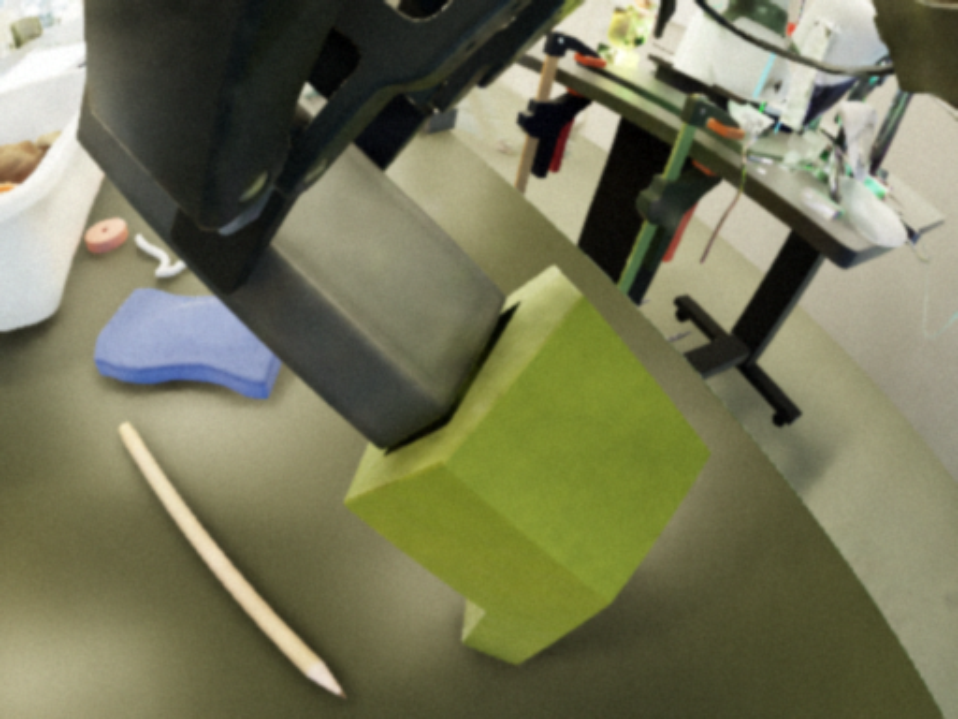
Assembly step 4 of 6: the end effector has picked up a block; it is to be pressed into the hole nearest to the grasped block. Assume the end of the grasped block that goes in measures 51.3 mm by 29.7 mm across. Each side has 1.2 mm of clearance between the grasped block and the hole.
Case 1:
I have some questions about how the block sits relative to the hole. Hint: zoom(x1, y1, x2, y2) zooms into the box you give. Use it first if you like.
zoom(250, 180, 620, 550)
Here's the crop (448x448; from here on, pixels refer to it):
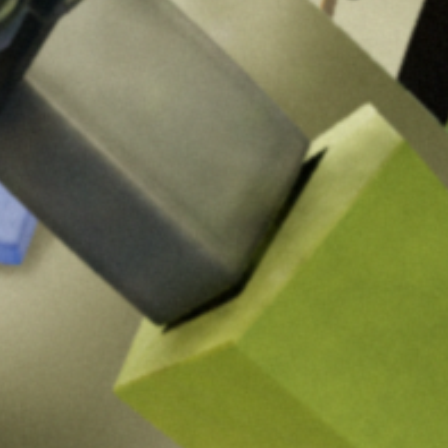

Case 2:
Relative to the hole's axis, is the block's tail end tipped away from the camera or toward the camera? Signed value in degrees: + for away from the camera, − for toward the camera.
-1

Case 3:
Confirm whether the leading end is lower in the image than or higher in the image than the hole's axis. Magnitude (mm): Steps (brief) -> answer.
Leading end at (242, 233), hole at (248, 236)
Gap along the axis ≈ 2.0 mm
Pushed straight in, it lands at (249, 239)
Its miss has a component of 1.9 px down in the image
Scale that way ≈ 4.39 px/mm
Offset = 1.9 / 4.39 = 0.4 mm
Answer: 0.4 mm lower

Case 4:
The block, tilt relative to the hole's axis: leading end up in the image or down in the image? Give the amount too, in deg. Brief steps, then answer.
Leading end at (242, 233)
50 mm back along its center line: (79, 77)
If it were straight, that would be at (82, 75)
The difference has a component of 3.3 px down in the image
At about 4.63 px/mm, that's 3.3 / 4.63 = 0.7 mm
Its tail end leans asin(0.7 / 50) = 1° that way, so its leading end points up in the image
Answer: 1° up

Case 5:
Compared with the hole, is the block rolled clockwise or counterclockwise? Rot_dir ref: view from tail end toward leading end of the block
counterclockwise

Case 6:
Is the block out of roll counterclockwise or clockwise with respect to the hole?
counterclockwise
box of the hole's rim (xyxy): [157, 143, 331, 337]
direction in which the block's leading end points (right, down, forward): [0.69, 0.68, 0.25]
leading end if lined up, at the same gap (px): (241, 230)
